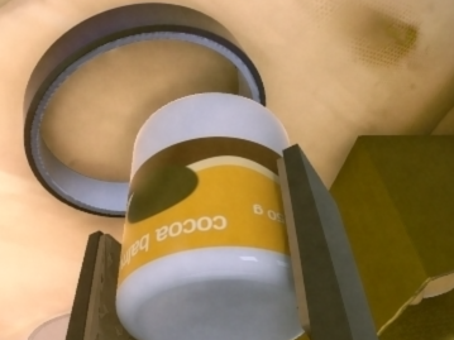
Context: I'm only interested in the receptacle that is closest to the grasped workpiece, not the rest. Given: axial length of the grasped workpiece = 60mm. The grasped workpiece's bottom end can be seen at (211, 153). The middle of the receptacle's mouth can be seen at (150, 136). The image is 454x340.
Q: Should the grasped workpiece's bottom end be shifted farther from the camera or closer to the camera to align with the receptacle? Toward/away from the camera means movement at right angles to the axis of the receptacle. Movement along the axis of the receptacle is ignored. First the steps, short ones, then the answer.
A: Leading end at (211, 153), receptacle at (150, 136)
Gap along the axis ≈ 7.7 mm
Pushed straight in, it lands at (204, 137)
Its miss has a component of 21.1 px farther from the camera
Scale that way ≈ 2.22 px/mm
Offset = 21.1 / 2.22 = 9.5 mm
Answer: Closer

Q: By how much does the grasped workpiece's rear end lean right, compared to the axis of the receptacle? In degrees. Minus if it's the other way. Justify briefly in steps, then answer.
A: Leading end at (211, 153)
50 mm back along its center line: (219, 289)
If it were straight, that would be at (270, 281)
The difference has a component of 49.9 px left
At about 3.9 px/mm, that's 49.9 / 3.9 = 12.8 mm
Its rear end leans asin(12.8 / 50) = 15° that way, so its leading end points right
Answer: -15

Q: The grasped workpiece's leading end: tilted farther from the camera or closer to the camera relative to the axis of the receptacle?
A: Farther

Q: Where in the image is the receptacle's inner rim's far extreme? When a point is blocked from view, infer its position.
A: (179, 201)

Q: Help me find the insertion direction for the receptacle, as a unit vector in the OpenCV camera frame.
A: [-0.31, -0.66, 0.69]

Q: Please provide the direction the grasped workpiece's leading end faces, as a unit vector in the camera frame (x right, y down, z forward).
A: [-0.04, -0.68, 0.73]
